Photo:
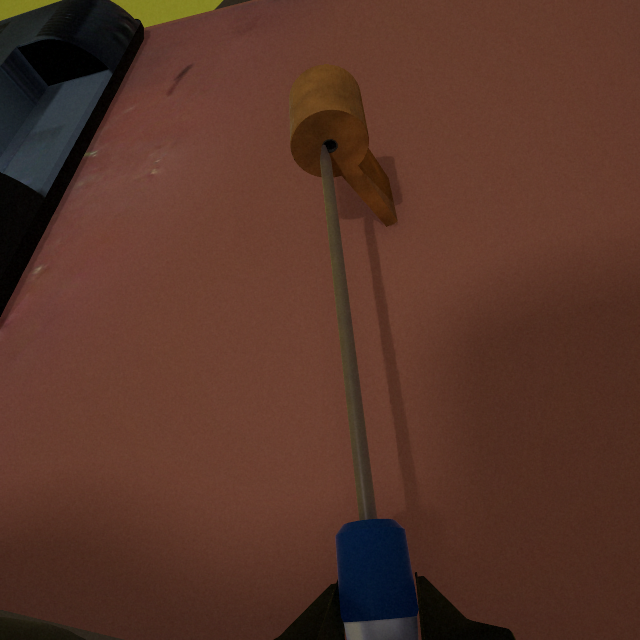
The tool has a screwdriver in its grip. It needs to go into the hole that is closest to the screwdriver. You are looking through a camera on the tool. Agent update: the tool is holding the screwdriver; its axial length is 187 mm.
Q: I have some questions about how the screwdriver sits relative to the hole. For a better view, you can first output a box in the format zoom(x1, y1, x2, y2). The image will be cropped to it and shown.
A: zoom(260, 110, 360, 210)
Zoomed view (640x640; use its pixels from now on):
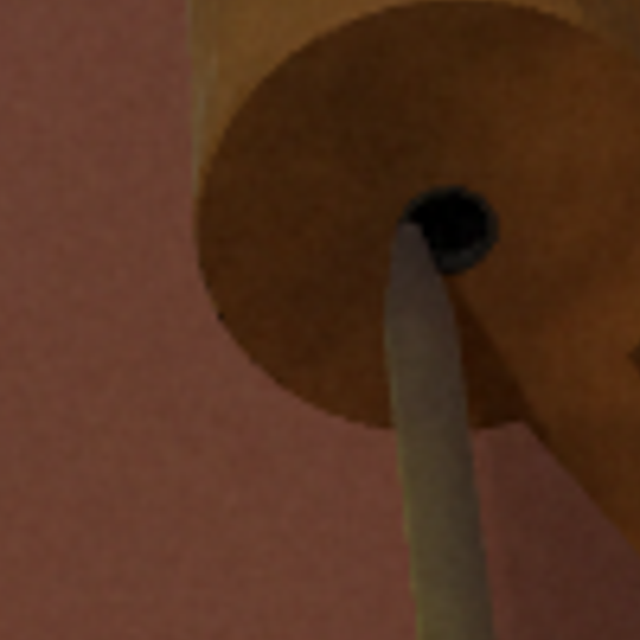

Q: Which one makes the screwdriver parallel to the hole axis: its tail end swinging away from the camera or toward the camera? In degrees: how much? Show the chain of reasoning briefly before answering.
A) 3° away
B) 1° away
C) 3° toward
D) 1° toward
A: Leading end at (408, 233)
30 mm back along its center line: (453, 608)
If it were straight, that would be at (441, 586)
The difference has a component of 23.2 px away from the camera
At about 14.8 px/mm, that's 23.2 / 14.8 = 1.6 mm
Its tail end leans asin(1.6 / 30) = 3° that way, so its leading end points toward the camera
So: C

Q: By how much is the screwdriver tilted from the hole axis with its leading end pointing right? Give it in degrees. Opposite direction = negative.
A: -1
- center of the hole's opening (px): (446, 231)
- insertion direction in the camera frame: [-0.05, -0.82, 0.57]
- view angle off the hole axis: 35°
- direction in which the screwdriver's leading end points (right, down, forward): [-0.07, -0.85, 0.53]
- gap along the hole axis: 0.2 mm
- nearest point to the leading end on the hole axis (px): (447, 232)
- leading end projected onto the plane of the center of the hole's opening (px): (408, 232)
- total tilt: 3°
